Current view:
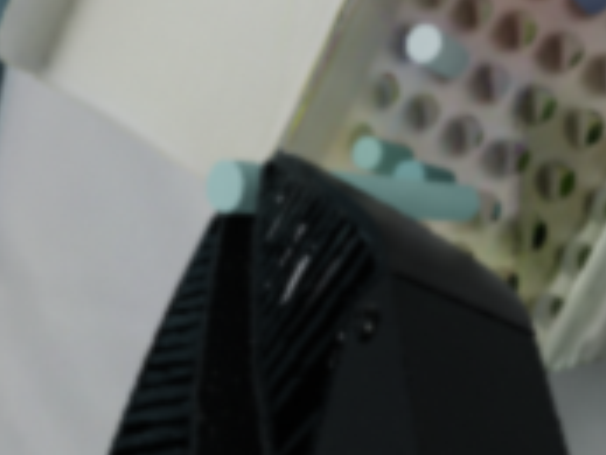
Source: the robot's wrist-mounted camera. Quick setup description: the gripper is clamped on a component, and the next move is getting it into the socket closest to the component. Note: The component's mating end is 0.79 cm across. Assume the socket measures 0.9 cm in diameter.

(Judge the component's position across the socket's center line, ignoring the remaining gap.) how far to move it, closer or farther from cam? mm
farther, 4 mm
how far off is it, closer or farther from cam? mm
closer, 4 mm
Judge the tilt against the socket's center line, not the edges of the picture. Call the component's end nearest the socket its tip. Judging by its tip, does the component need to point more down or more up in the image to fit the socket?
down
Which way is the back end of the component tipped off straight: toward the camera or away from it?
The back end is tipped away from the camera.
